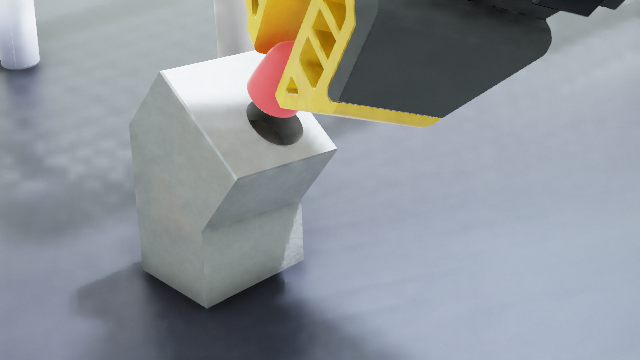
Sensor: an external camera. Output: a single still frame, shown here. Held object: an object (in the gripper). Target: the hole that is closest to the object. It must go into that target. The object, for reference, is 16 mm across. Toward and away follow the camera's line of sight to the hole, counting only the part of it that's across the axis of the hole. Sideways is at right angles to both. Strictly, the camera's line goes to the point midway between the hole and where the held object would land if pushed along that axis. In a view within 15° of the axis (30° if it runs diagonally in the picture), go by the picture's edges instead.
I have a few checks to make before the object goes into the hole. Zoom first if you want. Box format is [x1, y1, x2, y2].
[170, 10, 350, 190]
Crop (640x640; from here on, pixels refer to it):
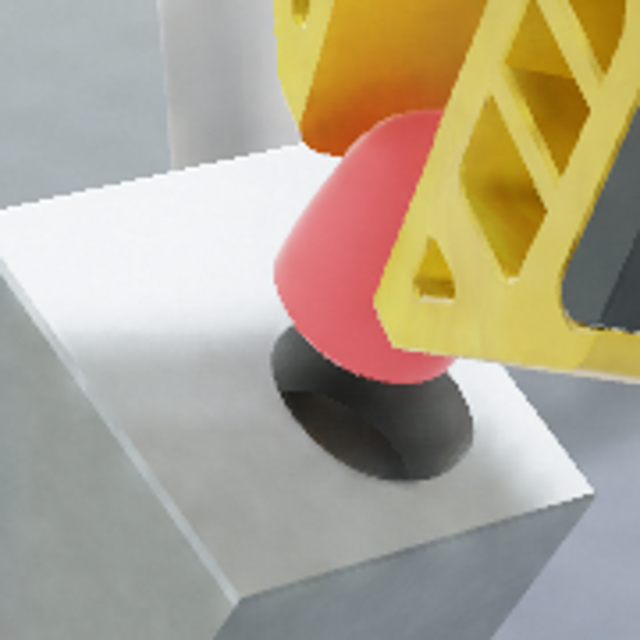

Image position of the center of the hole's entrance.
(373, 395)

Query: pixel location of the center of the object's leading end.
(365, 308)

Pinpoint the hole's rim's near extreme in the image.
(332, 457)

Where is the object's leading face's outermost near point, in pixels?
(327, 364)

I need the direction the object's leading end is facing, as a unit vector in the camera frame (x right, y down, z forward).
[-0.45, 0.61, 0.65]

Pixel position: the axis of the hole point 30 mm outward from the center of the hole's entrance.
(542, 145)

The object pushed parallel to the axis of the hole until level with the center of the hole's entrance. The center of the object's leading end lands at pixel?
(306, 397)

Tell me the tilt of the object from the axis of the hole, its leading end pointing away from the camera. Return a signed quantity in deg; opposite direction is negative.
-1

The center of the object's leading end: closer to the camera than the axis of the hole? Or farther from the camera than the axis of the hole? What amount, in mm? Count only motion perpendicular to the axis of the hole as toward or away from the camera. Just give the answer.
5 mm closer

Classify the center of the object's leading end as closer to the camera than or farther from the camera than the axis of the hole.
Closer

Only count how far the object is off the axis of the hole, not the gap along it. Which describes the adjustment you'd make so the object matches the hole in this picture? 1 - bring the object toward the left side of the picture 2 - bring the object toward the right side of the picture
2

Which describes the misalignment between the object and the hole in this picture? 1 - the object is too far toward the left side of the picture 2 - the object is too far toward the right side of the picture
1

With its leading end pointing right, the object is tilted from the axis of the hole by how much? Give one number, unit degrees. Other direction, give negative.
0
